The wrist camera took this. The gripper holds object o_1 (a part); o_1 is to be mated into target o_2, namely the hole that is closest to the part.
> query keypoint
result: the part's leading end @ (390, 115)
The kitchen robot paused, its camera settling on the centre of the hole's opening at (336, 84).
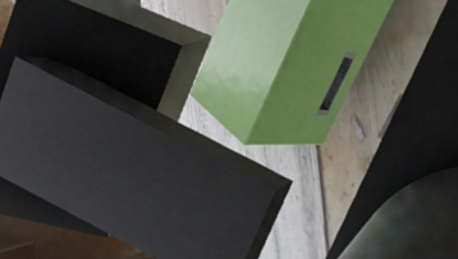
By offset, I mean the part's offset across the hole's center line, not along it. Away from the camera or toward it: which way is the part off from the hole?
away
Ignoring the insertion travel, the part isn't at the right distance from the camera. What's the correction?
Bring it closer to the camera.
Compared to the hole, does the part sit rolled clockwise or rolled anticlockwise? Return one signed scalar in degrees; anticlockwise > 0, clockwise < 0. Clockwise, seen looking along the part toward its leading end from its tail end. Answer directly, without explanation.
-1
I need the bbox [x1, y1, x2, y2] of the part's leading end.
[375, 91, 404, 138]
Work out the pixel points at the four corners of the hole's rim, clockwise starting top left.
(344, 56), (353, 59), (328, 110), (319, 109)
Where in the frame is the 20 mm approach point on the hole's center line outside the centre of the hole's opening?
(362, 103)
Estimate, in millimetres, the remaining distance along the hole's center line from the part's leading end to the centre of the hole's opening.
33.1 mm
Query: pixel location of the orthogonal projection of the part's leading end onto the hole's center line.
(381, 116)
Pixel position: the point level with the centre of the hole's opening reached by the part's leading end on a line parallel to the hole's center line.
(345, 84)
